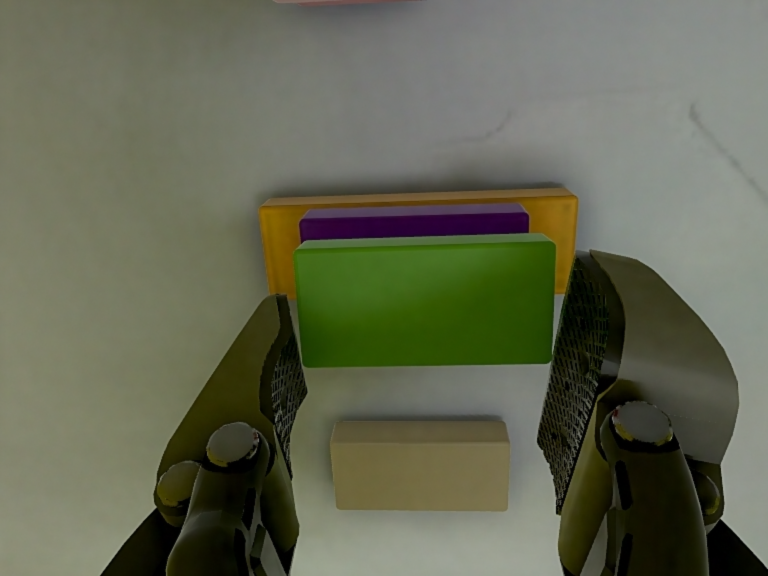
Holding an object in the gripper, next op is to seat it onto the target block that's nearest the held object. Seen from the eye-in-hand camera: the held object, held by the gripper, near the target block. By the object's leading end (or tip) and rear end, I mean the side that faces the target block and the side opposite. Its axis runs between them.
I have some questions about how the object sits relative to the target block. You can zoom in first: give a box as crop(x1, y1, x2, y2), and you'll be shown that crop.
crop(190, 30, 640, 480)
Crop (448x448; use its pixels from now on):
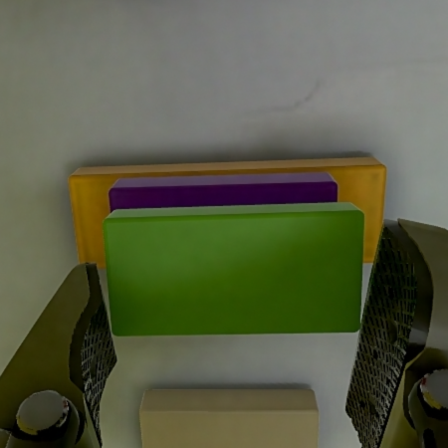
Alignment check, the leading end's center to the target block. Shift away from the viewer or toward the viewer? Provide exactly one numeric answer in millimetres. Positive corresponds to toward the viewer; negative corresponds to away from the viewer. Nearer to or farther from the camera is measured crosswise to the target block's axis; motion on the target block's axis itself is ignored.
3.2
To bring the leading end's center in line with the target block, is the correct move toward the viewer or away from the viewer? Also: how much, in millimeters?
Toward, 3.2 mm
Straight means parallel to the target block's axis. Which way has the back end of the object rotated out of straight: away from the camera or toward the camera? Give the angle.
Toward the camera, 6.1°
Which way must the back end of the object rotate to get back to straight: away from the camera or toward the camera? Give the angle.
Away from the camera, 6.1°
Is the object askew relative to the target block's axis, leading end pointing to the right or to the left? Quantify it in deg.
Left, 0.4 degrees
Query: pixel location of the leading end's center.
(232, 262)
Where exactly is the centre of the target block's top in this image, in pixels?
(222, 239)
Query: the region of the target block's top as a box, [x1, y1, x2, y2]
[105, 181, 340, 291]
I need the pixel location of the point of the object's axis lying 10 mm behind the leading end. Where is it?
(232, 273)
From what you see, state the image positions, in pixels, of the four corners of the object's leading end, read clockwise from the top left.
(111, 208), (353, 200), (349, 314), (120, 318)
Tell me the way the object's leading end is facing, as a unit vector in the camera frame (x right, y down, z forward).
[0.06, -0.26, 0.96]
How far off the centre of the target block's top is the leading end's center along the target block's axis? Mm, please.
8.2 mm
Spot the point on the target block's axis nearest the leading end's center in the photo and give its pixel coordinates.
(222, 250)
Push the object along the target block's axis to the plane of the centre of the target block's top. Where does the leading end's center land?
(232, 250)
